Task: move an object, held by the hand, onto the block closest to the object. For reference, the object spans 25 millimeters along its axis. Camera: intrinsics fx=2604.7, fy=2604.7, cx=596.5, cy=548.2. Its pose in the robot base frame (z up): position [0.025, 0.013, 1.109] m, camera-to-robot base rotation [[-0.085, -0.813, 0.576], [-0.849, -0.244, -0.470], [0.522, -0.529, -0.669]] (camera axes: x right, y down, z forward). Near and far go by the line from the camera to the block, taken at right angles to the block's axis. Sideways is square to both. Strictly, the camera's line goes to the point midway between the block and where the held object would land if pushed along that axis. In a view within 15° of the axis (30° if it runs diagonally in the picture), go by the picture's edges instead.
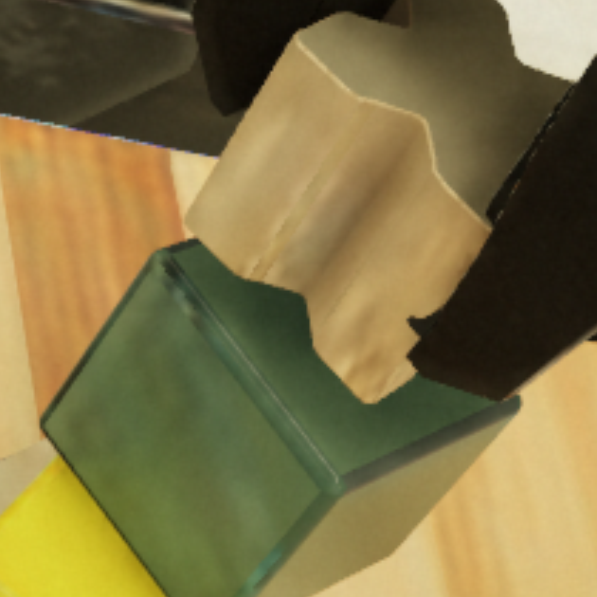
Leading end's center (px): (351, 265)
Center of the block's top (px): (348, 326)
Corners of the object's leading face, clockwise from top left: (176, 220), (335, 130), (514, 307), (368, 412)
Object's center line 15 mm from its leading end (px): (423, 161)
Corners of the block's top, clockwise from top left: (149, 246), (356, 175), (533, 401), (338, 493)
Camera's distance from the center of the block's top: 25.3 cm
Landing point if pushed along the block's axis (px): (312, 316)
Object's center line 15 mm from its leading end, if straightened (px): (428, 165)
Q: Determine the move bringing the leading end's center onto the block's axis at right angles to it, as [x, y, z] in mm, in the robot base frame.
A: [0.2, -3.8, 0.0]
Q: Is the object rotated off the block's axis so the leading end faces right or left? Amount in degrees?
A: 2° right
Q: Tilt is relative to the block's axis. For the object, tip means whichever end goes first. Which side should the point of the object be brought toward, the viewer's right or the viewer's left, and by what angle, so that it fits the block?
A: The viewer's left, 2°
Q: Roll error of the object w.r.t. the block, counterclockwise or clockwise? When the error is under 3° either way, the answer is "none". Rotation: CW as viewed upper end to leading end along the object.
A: Counterclockwise
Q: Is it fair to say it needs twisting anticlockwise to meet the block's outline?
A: No
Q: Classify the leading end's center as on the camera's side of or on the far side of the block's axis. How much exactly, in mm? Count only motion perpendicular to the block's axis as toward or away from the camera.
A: 2 mm to the camera's side
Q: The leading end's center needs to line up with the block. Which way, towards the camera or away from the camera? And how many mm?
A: 2 mm away
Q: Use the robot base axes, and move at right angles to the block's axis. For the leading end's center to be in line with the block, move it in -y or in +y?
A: -y
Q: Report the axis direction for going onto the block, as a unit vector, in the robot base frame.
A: [0.00, 0.00, -1.00]
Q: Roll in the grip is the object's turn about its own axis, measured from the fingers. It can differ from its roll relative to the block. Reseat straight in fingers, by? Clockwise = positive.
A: +9°
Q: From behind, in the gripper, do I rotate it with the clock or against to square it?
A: with
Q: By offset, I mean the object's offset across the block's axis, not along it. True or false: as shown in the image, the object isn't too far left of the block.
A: False
